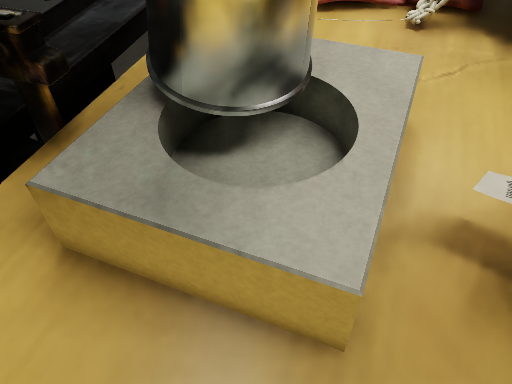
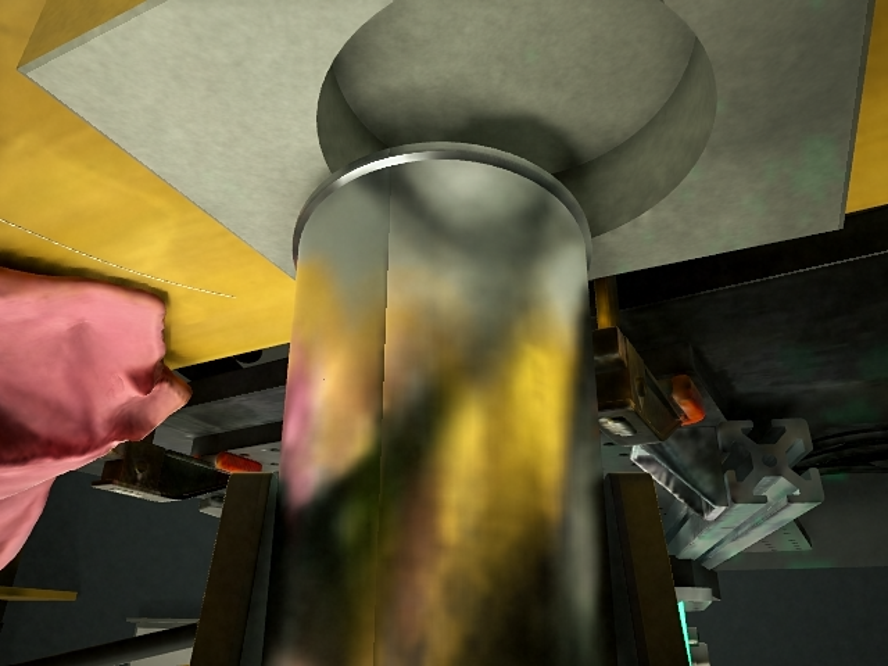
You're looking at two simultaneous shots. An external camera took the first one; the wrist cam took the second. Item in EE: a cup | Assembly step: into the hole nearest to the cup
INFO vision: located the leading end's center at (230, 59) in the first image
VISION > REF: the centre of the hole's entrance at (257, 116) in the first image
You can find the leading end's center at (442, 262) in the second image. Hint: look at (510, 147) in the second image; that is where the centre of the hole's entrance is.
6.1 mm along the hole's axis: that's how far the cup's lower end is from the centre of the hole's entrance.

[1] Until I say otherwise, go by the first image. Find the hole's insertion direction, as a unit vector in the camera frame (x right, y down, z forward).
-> [0.02, 0.70, 0.72]
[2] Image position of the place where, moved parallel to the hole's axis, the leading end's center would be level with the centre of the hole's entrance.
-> (231, 73)
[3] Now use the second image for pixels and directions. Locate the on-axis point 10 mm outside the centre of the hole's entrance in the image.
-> (511, 191)
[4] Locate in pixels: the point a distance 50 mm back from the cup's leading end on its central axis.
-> (439, 475)
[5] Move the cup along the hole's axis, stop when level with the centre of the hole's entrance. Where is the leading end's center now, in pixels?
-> (442, 239)
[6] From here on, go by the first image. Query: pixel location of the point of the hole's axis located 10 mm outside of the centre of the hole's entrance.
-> (257, 92)
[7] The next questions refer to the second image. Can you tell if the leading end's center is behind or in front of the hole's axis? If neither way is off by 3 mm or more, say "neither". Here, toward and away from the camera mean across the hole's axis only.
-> Behind
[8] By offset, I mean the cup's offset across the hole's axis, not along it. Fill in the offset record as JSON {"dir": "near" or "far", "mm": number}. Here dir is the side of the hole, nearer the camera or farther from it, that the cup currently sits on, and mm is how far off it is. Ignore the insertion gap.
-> {"dir": "far", "mm": 29}
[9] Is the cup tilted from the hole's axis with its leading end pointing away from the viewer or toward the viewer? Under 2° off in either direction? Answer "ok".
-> Away
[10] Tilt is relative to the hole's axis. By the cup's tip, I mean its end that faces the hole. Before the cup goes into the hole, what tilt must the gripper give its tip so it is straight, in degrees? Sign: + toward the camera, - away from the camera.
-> +9°
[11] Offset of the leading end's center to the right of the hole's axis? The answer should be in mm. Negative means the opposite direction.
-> -14
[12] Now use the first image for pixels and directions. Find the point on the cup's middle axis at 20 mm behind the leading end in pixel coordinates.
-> (232, 11)
